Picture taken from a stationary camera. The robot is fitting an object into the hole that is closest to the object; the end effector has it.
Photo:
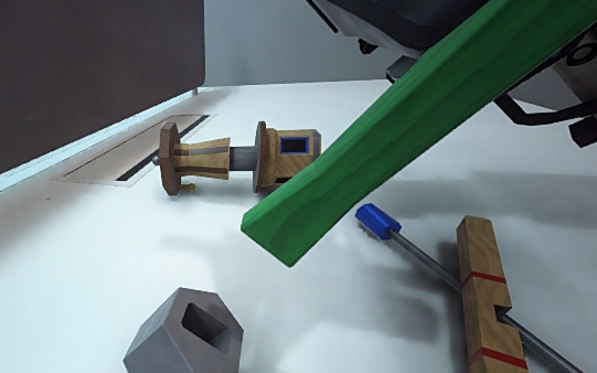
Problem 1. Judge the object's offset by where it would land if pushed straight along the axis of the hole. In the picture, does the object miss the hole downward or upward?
It misses upward in the picture.
